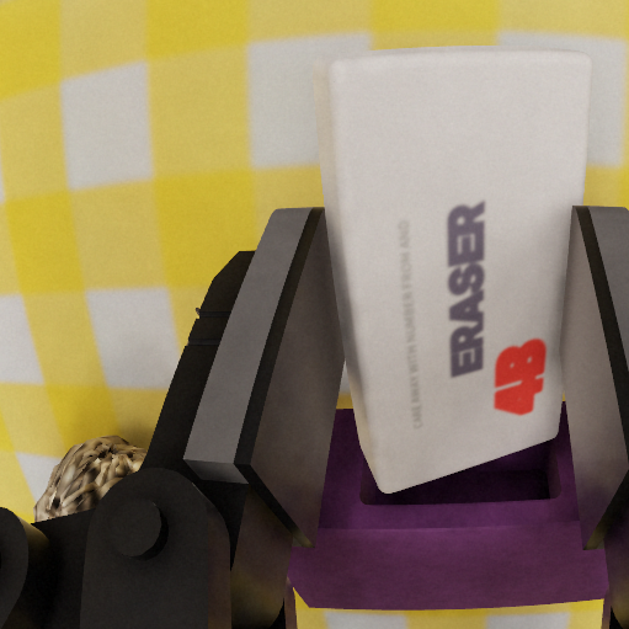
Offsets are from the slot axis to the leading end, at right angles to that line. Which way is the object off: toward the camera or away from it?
Away from the camera, 2.3 mm.

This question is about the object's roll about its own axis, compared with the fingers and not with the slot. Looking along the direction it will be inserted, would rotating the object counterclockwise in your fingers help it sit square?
No

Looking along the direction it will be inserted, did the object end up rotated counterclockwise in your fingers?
Yes

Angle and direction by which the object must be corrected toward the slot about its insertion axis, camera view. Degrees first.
23.2° clockwise

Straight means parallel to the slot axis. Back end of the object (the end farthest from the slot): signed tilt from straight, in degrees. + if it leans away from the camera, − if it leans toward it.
9.1°

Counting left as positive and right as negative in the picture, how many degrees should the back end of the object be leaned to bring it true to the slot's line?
1.6°
